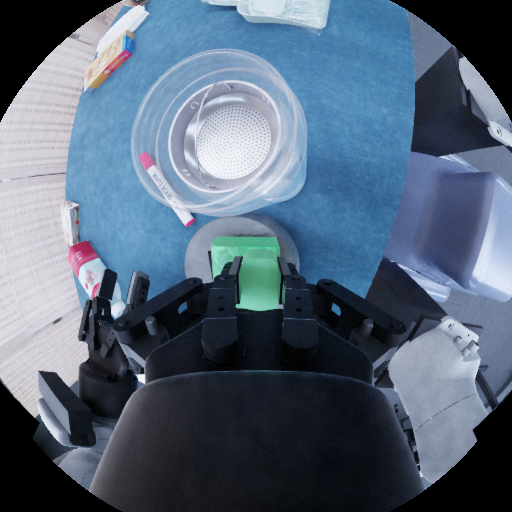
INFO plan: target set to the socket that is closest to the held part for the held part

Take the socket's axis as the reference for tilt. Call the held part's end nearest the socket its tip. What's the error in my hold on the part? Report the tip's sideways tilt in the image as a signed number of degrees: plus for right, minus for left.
-13°

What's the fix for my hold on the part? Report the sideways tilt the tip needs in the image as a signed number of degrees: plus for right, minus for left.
13°

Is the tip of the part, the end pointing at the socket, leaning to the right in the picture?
No

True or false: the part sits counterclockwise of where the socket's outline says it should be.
False.

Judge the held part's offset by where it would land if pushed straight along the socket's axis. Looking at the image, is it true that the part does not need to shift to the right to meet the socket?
Yes

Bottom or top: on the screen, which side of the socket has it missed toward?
top
